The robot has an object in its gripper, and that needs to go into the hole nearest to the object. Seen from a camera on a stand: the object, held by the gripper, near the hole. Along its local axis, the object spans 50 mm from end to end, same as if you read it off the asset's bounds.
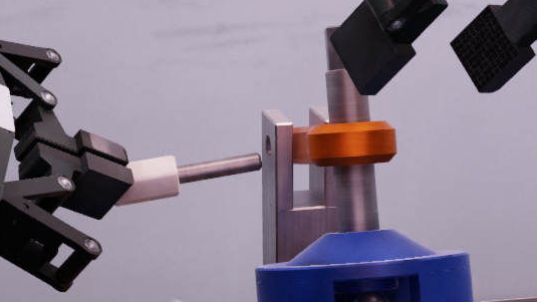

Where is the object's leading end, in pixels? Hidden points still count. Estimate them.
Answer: (260, 160)

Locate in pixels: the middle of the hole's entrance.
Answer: (268, 146)

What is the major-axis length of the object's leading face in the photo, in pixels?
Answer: 18

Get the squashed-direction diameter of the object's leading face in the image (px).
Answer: 2

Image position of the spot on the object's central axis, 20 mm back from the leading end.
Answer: (201, 171)

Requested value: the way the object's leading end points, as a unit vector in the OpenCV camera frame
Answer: [0.98, -0.16, 0.12]

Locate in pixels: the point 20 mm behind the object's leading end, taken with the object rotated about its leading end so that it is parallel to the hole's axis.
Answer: (201, 165)

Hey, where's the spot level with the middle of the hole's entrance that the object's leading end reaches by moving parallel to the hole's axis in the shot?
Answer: (269, 160)

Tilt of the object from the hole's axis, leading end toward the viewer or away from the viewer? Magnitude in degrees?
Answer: 5° toward

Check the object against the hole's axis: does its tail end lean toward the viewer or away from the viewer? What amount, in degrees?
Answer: 5° away

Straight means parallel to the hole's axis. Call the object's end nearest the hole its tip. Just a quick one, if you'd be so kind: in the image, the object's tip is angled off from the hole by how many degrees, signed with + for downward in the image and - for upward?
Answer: -6°

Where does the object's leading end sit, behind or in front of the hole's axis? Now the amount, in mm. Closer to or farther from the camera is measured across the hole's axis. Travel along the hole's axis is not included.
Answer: 1.3 mm behind

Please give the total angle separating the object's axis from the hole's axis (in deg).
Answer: 8
